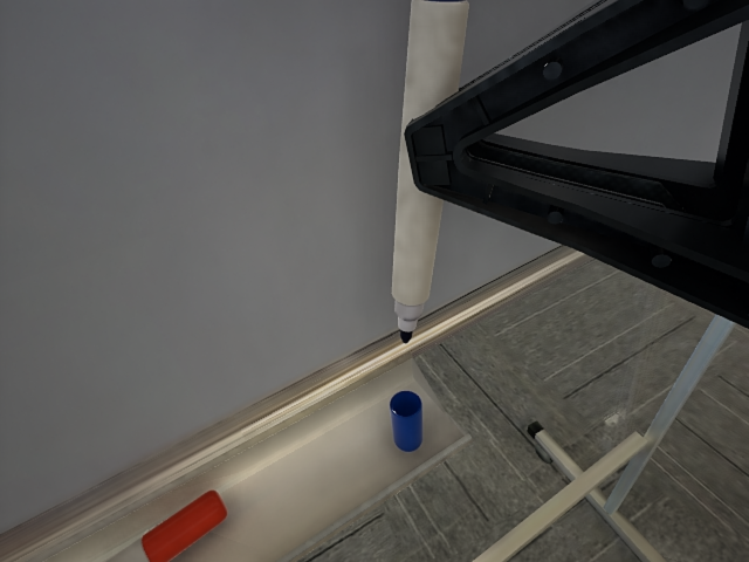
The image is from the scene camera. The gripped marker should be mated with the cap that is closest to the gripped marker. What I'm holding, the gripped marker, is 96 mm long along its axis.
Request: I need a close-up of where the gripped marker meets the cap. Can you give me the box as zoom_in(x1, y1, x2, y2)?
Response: zoom_in(320, 250, 520, 450)
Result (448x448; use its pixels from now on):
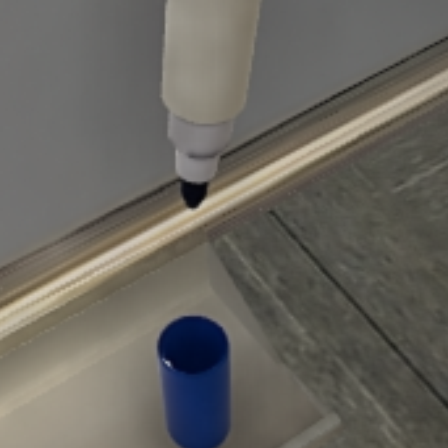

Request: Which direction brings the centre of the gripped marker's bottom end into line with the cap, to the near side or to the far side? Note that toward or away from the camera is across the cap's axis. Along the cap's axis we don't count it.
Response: Near side

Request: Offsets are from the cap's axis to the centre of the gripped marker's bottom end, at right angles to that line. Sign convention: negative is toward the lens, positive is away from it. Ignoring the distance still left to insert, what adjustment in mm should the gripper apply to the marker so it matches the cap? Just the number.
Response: -10.0

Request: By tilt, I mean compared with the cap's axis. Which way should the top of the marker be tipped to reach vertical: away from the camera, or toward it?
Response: toward
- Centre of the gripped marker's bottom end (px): x=192, y=206
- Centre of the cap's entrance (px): x=192, y=344
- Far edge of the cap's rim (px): x=191, y=318
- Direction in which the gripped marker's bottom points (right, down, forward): [-0.03, 0.78, 0.63]

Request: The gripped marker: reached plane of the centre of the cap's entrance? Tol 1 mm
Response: No
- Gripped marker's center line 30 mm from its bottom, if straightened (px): x=184, y=41
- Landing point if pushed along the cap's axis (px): x=195, y=287
